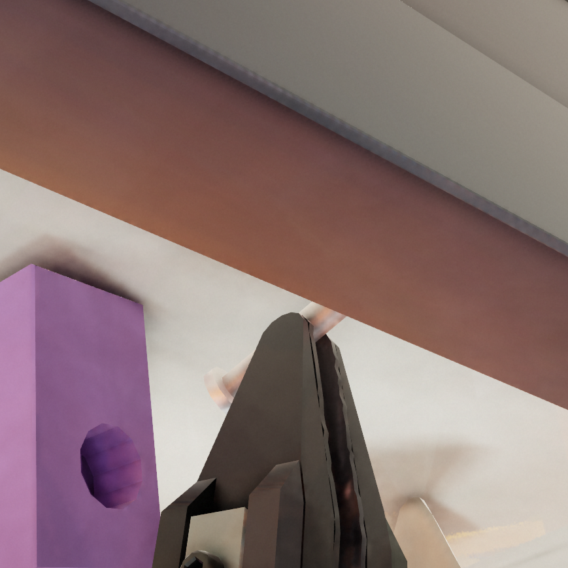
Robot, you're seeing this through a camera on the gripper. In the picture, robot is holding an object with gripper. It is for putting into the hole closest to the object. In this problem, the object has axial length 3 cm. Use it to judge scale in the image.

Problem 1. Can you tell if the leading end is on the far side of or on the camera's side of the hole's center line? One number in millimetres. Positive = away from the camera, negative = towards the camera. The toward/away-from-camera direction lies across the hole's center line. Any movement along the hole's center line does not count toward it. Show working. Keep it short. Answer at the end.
Leading end at x=223, y=397, hole at x=112, y=465
Gap along the axis ≈ 28.4 mm
Pushed straight in, it lands at x=106, y=443
Its miss has a component of 1.0 px away from the camera
Scale that way ≈ 3.81 px/mm
Offset = 1.0 / 3.81 = 0.3 mm
Answer: 0.3

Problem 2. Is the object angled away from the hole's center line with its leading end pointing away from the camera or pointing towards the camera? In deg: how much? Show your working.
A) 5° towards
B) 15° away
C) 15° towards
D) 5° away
If it were straight, the object would be seen about 56° from end-on
It's seen about 71° from end-on
Its tail end leans 71 - 56 = 15° away from the camera, so its leading end points towards the camera
Answer: C

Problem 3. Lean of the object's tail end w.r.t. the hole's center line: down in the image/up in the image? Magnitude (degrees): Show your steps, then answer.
Leading end at x=223, y=397
20 mm back along its center line: x=312, y=322
If it were straight, that would be at x=322, y=358
The difference has a component of 38.4 px up in the image
At about 6.32 px/mm, that's 38.4 / 6.32 = 6.1 mm
Its tail end leans asin(6.1 / 20) = 18° that way, so its leading end points down in the image
Answer: up, 18°

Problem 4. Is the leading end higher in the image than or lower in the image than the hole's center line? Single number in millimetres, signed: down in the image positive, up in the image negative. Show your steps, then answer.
Leading end at x=223, y=397, hole at x=112, y=465
Gap along the axis ≈ 28.4 mm
Pushed straight in, it lands at x=106, y=443
Its miss has a component of 22.8 px up in the image
Scale that way ≈ 5.5 px/mm
Offset = 22.8 / 5.5 = 4.1 mm
Answer: -4.1

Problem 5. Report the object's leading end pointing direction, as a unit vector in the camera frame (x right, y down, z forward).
[-0.74, 0.65, 0.19]

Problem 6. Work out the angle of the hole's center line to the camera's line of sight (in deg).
47°
